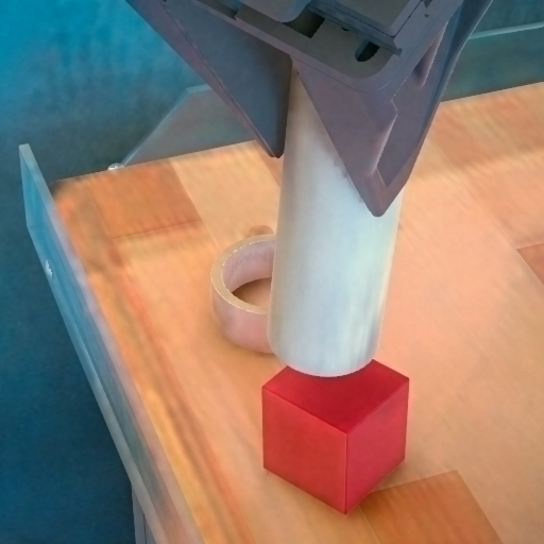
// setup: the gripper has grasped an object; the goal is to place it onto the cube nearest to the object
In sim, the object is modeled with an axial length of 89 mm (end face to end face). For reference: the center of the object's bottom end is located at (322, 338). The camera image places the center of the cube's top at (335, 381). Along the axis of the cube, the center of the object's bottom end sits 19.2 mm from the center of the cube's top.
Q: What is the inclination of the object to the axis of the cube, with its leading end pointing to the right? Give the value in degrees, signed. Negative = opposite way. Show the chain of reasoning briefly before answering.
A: Leading end at (322, 338)
50 mm back along its center line: (342, 185)
If it were straight, that would be at (326, 178)
The difference has a component of 15.7 px to the right
At about 4.24 px/mm, that's 15.7 / 4.24 = 3.7 mm
Its upper end leans asin(3.7 / 50) = 4° that way, so its leading end points to the left
Answer: -4
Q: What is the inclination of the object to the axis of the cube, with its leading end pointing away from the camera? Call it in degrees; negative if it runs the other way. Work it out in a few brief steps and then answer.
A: If it were straight, the object would be seen about 49° from end-on
It's seen about 46° from end-on
Its upper end leans 49 - 46 = 3° nearer to the camera, so its leading end points further from the camera
Answer: +3
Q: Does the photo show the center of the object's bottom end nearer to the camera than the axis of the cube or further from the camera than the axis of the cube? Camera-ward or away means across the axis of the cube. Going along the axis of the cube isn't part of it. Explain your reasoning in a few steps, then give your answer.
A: Leading end at (322, 338), cube at (335, 381)
Gap along the axis ≈ 19.2 mm
Pushed straight on, it lands at (321, 393)
Its miss has a component of 12.5 px nearer to the camera
Scale that way ≈ 2.57 px/mm
Offset = 12.5 / 2.57 = 4.9 mm
Answer: nearer
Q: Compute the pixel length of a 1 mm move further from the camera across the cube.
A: 2.5
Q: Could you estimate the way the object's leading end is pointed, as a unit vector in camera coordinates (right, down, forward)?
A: [-0.07, 0.75, 0.66]
